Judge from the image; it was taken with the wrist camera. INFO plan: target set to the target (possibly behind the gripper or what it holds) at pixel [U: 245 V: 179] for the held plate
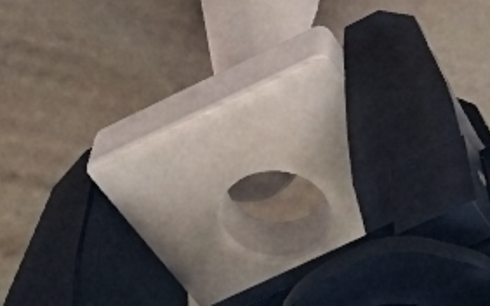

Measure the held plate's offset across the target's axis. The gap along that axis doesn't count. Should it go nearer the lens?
No
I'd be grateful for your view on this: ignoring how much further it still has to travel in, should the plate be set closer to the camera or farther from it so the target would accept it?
farther
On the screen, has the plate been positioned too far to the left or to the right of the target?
It has been positioned too far to the right.
